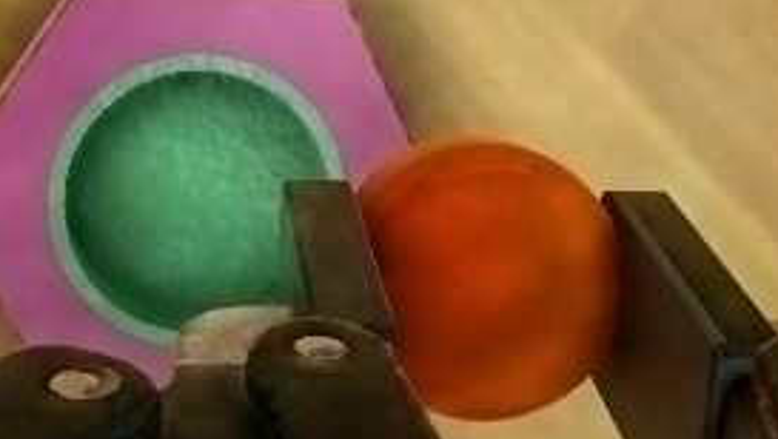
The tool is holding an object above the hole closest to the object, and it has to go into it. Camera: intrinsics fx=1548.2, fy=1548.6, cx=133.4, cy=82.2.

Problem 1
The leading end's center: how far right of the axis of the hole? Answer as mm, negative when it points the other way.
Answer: 26.4
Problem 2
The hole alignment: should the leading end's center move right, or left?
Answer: Left
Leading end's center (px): [463, 266]
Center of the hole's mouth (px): [197, 203]
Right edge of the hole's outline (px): [329, 201]
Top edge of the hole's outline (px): [198, 70]
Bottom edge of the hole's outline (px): [196, 332]
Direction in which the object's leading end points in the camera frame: [-0.02, -0.07, 1.00]
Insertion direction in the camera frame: [-0.05, -0.13, 0.99]
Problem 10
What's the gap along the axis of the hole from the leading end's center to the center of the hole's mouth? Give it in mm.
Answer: Can't tell exactly when looking along the axis: probably 17 to 38 mm. A look from the side would settle it.
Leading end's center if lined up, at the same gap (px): [226, 268]
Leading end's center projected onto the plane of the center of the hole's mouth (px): [394, 201]
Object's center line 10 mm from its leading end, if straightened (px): [488, 289]
